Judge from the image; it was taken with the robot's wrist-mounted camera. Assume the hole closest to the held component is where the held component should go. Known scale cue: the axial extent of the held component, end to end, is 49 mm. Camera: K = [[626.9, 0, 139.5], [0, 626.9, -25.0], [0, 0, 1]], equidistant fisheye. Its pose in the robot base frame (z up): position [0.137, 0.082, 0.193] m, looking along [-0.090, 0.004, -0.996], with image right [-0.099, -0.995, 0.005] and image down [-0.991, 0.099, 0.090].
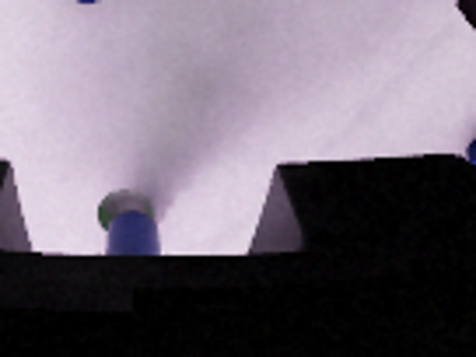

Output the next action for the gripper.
Shift the held component 0.2 cm to the left and 0.3 cm nearer to the camera. Then slide it straight in.
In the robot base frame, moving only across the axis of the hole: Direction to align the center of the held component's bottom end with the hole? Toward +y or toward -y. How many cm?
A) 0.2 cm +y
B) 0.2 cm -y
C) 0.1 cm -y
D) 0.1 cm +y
A
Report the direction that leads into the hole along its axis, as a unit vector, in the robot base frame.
[0.00, 0.00, -1.00]
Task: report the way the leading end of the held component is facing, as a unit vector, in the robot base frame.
[0.01, 0.00, -1.00]
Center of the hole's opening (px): (125, 214)
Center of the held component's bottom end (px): (133, 233)
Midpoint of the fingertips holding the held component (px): (130, 266)
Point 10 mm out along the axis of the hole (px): (125, 230)
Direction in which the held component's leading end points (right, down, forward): [-0.01, -0.10, 1.00]
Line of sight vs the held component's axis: 29°
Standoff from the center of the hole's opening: 0.6 cm
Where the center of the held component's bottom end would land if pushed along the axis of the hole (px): (133, 223)
